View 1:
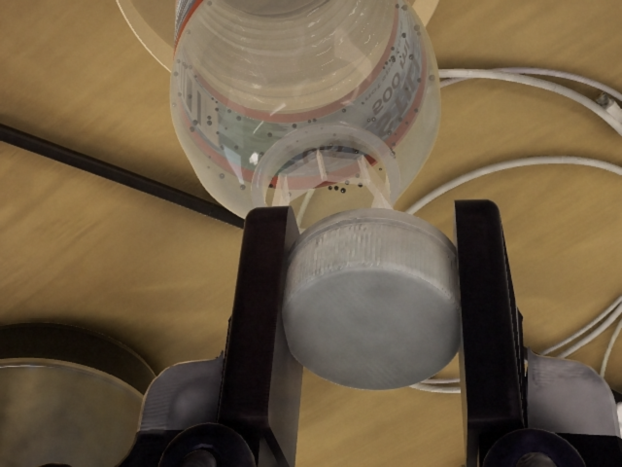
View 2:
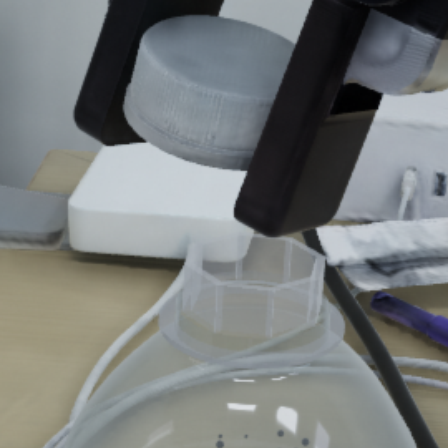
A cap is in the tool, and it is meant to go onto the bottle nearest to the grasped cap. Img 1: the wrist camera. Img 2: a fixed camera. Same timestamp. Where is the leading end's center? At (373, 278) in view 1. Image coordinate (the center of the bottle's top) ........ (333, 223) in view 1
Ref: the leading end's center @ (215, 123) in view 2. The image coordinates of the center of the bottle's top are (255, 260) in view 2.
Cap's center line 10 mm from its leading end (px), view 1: (371, 323)
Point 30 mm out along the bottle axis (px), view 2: (266, 84)
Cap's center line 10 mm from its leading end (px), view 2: (228, 66)
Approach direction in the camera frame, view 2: [-0.08, 0.94, 0.34]
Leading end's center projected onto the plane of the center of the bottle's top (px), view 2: (208, 269)
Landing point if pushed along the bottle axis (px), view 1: (349, 187)
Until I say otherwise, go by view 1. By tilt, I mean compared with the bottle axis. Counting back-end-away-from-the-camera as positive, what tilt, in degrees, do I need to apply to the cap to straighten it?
3 degrees
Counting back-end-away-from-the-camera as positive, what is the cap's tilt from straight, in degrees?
-3 degrees
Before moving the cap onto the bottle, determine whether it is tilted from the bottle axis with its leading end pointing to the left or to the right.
Right
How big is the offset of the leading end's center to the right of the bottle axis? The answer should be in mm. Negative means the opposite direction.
+4.5
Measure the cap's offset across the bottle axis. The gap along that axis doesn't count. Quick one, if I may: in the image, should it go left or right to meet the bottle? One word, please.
left
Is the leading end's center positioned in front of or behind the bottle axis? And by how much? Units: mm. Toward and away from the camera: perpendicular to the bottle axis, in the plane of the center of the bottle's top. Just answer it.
7.5 mm in front
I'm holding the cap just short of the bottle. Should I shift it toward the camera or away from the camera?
I should shift it away from the camera.
